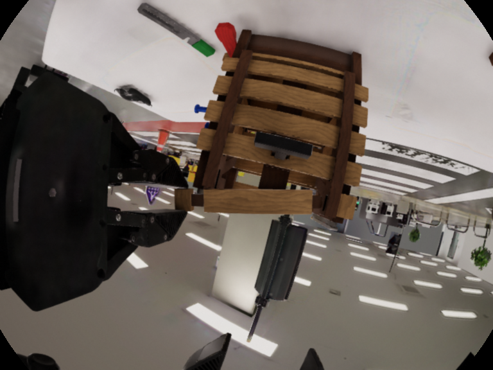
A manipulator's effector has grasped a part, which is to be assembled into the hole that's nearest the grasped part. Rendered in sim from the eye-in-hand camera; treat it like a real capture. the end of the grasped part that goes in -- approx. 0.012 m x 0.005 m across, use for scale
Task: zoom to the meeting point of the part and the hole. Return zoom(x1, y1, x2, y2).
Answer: zoom(250, 130, 350, 230)
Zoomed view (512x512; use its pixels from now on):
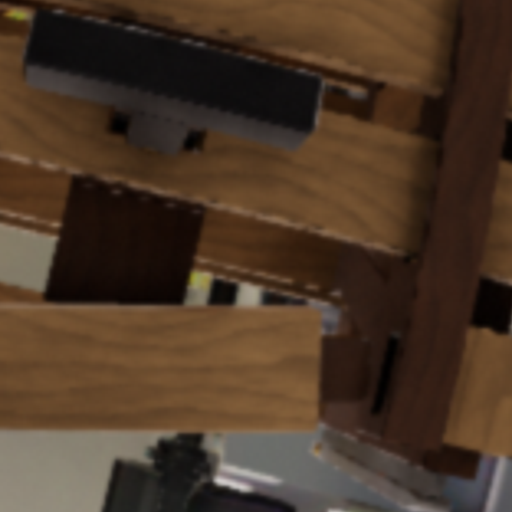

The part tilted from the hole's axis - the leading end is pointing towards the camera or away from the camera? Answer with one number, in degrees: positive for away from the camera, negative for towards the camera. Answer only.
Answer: 1

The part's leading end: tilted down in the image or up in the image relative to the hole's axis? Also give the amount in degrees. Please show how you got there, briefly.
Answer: Leading end at (368, 368)
50 mm back along its center line: (98, 367)
If it were straight, that would be at (106, 304)
The difference has a component of 63.1 px down in the image
At about 5.53 px/mm, that's 63.1 / 5.53 = 11.4 mm
Its rear end leans asin(11.4 / 50) = 13° that way, so its leading end points up in the image
=> Up, 13°

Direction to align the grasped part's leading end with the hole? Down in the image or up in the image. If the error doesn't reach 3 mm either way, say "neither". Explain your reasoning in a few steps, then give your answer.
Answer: Leading end at (368, 368), hole at (385, 374)
Gap along the axis ≈ 3.6 mm
Pushed straight in, it lands at (385, 372)
Its miss has a component of 1.8 px up in the image
Scale that way ≈ 5.44 px/mm
Offset = 1.8 / 5.44 = 0.3 mm
=> neither

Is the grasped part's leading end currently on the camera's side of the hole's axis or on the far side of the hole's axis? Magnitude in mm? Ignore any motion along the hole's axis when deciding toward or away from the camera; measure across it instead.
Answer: Hard to tell from this view: somewhere between 3.0 mm to the camera's side and 7.0 mm to the far side. I'd look again from closer, or from another side.

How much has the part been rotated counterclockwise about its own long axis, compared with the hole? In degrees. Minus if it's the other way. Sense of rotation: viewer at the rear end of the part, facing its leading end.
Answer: -6

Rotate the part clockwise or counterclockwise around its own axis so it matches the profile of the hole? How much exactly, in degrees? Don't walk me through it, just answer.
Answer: Counterclockwise, 6°

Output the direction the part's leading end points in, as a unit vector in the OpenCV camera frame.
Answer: [0.99, 0.01, -0.11]

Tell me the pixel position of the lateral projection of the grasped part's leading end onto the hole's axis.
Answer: (367, 369)
